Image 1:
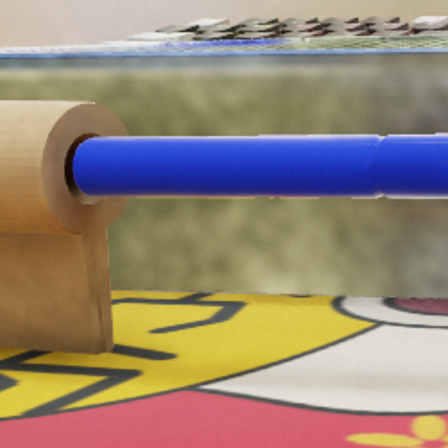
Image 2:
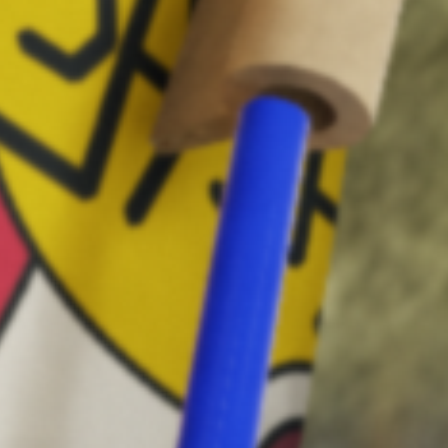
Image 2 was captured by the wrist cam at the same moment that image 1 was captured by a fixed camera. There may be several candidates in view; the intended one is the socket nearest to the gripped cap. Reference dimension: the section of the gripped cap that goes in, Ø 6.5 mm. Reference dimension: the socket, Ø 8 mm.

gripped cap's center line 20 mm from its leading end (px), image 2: (237, 320)
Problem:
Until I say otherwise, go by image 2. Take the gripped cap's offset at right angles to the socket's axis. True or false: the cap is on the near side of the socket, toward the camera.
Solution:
True
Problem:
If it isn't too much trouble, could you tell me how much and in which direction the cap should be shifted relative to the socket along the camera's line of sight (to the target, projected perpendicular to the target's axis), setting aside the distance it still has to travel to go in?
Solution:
2.1 mm away from the camera
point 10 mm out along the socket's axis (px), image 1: (166, 170)
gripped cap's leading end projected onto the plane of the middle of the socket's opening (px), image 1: (72, 167)
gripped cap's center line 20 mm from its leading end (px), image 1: (260, 166)
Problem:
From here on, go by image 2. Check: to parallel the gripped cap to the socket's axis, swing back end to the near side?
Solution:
yes
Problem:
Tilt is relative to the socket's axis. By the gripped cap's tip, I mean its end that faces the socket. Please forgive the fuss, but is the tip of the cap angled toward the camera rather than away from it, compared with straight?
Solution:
Yes
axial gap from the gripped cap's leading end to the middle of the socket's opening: 2.3 mm
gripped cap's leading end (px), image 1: (90, 167)
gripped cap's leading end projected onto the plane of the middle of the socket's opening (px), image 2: (280, 92)
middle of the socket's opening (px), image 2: (295, 109)
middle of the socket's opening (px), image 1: (90, 168)
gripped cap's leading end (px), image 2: (274, 113)
